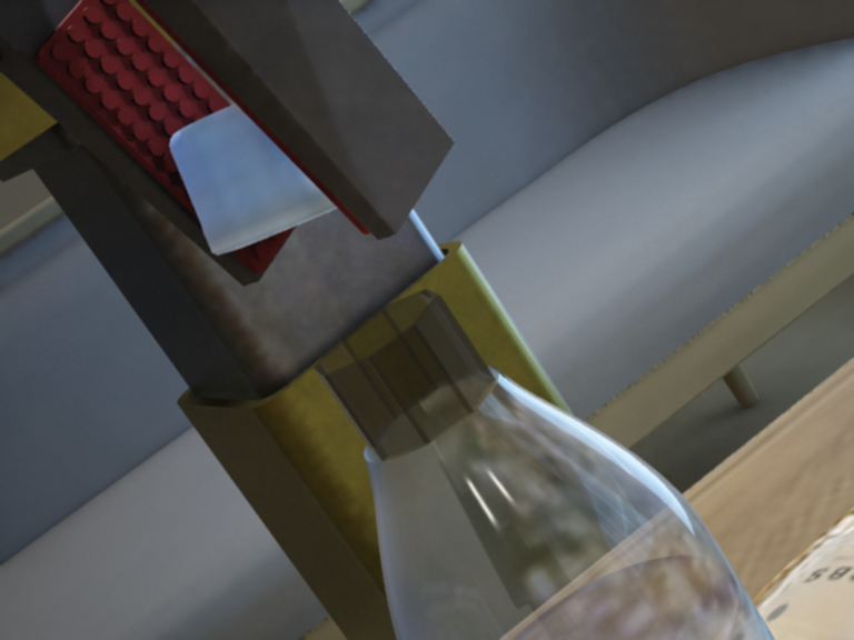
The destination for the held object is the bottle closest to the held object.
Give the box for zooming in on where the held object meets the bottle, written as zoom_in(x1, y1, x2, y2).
zoom_in(150, 0, 530, 380)
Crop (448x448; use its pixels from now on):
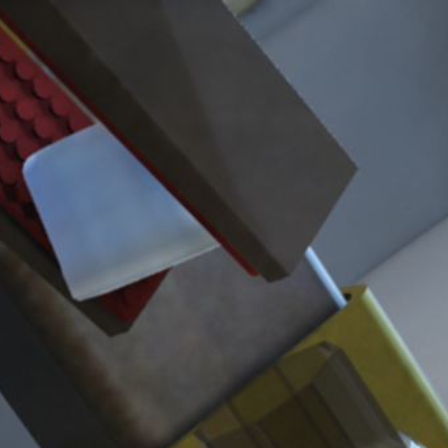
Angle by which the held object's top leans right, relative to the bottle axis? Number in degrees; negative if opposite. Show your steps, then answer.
Lower end at (175, 262)
10 mm back along its center line: (148, 200)
If it were straight, that would be at (137, 206)
The difference has a component of 12.8 px right
At about 6.77 px/mm, that's 12.8 / 6.77 = 1.9 mm
Its top leans asin(1.9 / 10) = 11° that way, so its lower end points left
Final answer: 11
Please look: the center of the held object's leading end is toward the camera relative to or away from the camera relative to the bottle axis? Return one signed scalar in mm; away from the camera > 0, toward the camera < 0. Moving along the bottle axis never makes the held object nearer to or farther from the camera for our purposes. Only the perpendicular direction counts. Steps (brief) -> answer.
Lower end at (175, 262), bottle at (266, 391)
Gap along the axis ≈ 23.1 mm
Pushed straight on, it lands at (259, 388)
Its miss has a component of 6.5 px away from the camera
Scale that way ≈ 1.57 px/mm
Offset = 6.5 / 1.57 = 4.1 mm
Final answer: 4.1
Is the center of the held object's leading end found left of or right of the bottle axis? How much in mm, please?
left, 0.6 mm
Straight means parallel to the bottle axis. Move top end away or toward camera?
toward
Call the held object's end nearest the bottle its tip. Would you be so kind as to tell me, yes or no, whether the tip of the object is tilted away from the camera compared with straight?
No
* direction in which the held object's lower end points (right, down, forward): [0.38, 0.92, 0.11]
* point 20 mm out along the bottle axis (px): (192, 281)
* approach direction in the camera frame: [0.53, 0.81, 0.25]
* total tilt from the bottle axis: 13°
